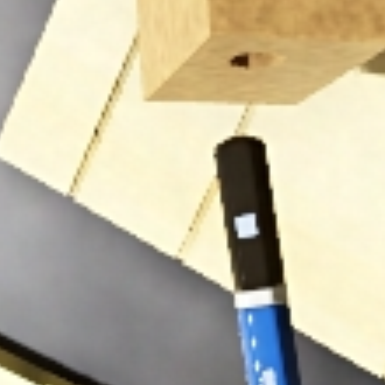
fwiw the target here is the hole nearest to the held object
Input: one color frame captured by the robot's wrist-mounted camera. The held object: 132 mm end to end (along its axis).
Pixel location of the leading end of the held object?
[237, 136]

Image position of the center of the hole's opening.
[257, 60]

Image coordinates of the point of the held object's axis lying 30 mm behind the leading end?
[267, 333]

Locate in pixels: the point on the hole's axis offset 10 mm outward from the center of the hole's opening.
[261, 126]

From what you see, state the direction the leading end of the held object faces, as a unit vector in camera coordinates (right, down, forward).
[-0.15, -0.99, -0.07]

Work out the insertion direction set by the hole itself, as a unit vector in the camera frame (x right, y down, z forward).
[-0.06, -1.00, 0.03]

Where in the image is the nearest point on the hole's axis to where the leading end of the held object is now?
[261, 136]

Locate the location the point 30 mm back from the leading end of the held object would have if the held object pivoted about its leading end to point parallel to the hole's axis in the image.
[250, 336]

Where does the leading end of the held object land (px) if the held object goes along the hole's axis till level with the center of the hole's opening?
[232, 59]

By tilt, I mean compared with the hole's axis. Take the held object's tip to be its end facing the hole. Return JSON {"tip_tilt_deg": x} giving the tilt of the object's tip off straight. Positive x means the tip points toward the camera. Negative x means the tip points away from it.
{"tip_tilt_deg": 5}

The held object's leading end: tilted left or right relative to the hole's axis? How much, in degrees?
Left, 5 degrees

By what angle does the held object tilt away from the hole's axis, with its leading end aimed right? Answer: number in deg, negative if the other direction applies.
-5
